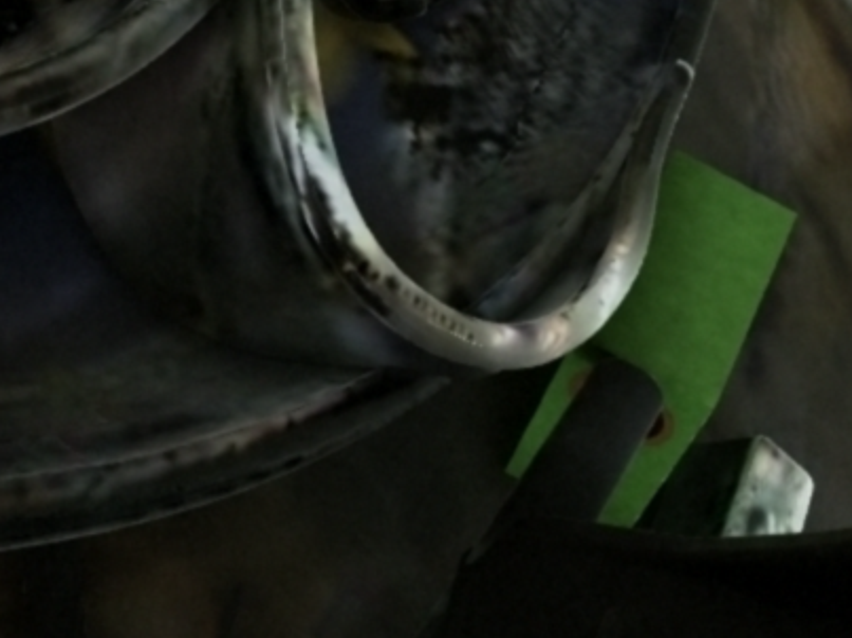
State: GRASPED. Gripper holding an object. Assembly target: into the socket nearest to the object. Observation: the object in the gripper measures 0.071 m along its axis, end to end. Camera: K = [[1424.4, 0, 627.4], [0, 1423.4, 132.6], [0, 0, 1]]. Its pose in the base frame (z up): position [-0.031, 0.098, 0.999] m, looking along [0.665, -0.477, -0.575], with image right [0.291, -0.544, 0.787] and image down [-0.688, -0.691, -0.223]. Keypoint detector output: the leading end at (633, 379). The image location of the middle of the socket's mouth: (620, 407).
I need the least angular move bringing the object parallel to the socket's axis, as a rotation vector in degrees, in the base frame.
[1, 6, 1]
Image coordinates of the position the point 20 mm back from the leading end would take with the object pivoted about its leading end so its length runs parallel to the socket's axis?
(580, 486)
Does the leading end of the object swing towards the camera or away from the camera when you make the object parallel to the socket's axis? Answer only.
away
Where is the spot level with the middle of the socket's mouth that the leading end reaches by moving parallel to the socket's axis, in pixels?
(636, 372)
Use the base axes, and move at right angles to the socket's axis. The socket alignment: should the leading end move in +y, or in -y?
-y
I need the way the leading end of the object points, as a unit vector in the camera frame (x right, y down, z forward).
[0.45, -0.61, 0.66]
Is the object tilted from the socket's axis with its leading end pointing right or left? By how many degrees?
right, 4°
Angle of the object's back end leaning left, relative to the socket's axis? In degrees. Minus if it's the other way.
4
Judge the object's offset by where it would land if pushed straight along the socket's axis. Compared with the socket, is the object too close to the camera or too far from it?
Too close
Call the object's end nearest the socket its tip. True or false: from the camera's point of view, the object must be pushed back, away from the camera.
True
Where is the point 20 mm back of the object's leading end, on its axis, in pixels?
(567, 486)
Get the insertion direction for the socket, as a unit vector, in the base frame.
[0.99, -0.12, 0.00]
